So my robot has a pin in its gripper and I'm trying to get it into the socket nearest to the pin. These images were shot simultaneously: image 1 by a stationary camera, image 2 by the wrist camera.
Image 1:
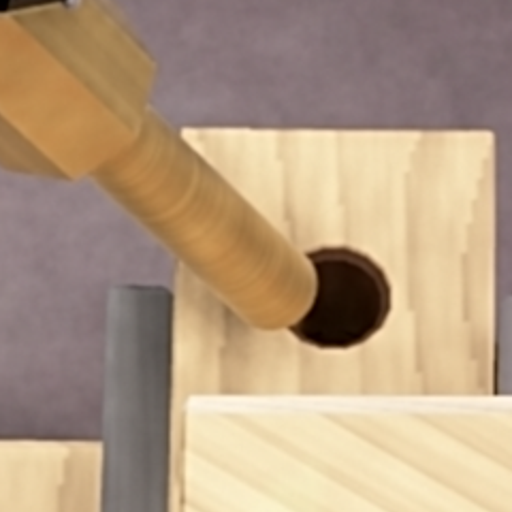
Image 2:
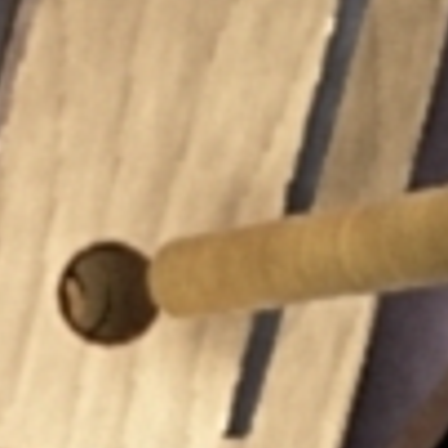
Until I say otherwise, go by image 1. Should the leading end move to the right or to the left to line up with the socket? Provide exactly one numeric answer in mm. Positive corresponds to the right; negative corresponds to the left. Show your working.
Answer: Leading end at (280, 294), socket at (333, 297)
Gap along the axis ≈ 4.1 mm
Pushed straight in, it lands at (281, 320)
Its miss has a component of 52.7 px to the left
Scale that way ≈ 14.68 px/mm
Offset = 52.7 / 14.68 = 3.6 mm
Answer: 3.6

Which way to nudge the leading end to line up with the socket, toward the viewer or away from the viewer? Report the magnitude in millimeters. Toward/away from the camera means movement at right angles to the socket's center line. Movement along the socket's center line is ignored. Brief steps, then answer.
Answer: Leading end at (280, 294), socket at (333, 297)
Gap along the axis ≈ 4.1 mm
Pushed straight in, it lands at (281, 320)
Its miss has a component of 22.9 px toward the viewer
Scale that way ≈ 13.19 px/mm
Offset = 22.9 / 13.19 = 1.7 mm
Answer: away, 1.7 mm

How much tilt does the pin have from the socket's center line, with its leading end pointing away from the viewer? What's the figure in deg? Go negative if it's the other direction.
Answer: 8

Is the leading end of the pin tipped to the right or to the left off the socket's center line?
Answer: right
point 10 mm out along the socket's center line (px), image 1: (333, 231)
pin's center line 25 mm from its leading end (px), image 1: (158, 179)
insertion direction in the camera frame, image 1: [0.04, 0.42, 0.91]
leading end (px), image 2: (174, 280)
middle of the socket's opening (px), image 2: (111, 293)
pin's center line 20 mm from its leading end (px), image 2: (327, 254)
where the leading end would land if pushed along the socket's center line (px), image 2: (163, 282)
